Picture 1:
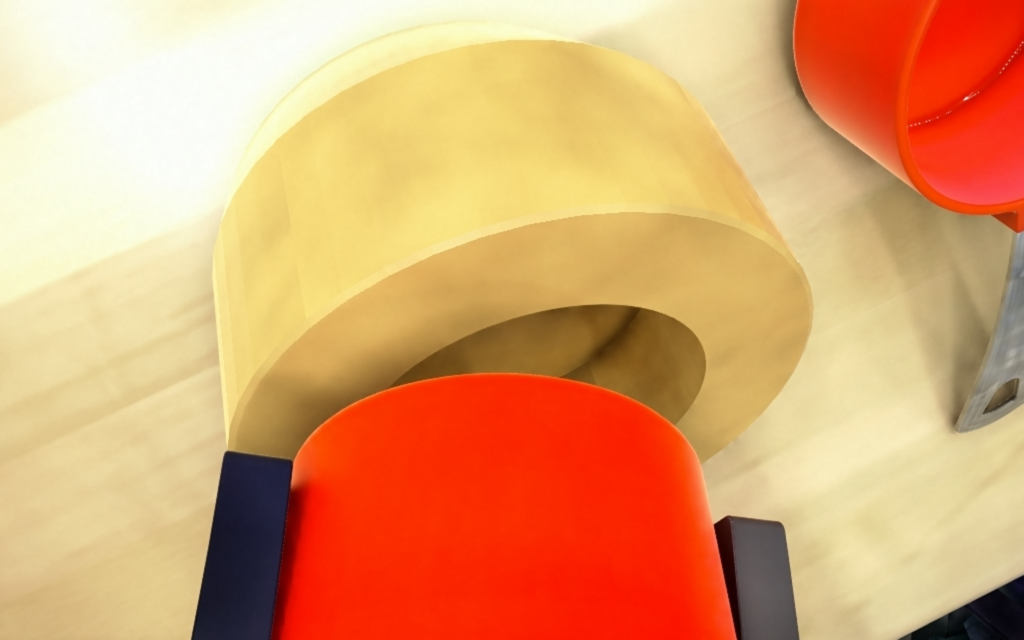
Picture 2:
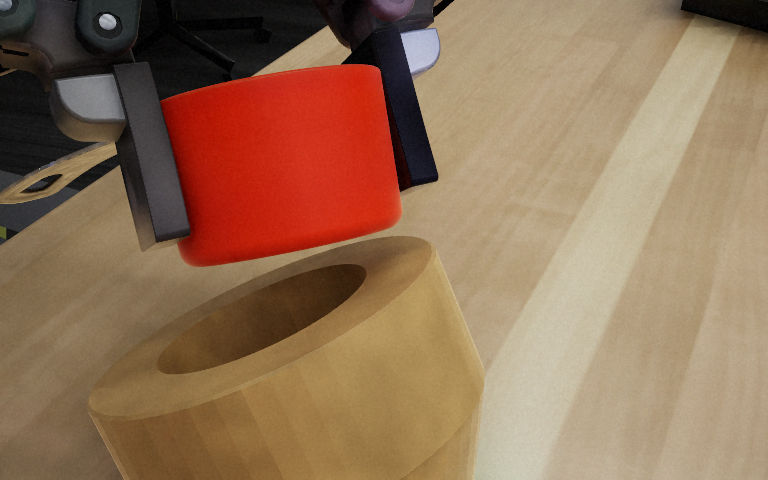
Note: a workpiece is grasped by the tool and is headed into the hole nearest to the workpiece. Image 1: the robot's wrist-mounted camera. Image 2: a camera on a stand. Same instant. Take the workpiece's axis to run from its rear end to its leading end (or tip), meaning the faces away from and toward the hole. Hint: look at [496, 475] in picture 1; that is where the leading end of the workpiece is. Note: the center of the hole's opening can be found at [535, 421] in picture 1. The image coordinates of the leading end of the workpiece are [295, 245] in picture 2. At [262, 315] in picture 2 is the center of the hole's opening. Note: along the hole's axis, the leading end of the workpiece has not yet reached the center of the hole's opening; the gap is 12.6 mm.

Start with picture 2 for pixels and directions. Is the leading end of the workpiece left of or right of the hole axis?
right
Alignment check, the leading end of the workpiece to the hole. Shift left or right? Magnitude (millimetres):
left, 13.5 mm
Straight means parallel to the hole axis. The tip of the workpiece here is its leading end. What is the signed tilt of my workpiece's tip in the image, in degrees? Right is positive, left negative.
-13°
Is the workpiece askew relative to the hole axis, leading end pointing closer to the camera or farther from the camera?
closer
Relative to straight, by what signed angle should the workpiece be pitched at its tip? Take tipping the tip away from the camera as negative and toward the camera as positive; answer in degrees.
-7°
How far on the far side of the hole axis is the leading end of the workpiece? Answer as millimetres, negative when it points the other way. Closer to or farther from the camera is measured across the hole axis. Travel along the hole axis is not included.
-4.4
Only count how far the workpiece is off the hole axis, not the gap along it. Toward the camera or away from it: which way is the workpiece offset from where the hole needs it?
Toward
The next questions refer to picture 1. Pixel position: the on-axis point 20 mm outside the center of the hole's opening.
[576, 546]
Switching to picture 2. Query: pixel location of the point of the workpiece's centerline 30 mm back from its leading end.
[268, 114]
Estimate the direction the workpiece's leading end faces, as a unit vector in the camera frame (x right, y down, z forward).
[0.19, 0.98, 0.07]
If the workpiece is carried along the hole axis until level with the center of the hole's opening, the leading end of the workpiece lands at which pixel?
[317, 294]
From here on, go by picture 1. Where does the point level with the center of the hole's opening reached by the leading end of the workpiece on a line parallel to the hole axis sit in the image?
[473, 394]
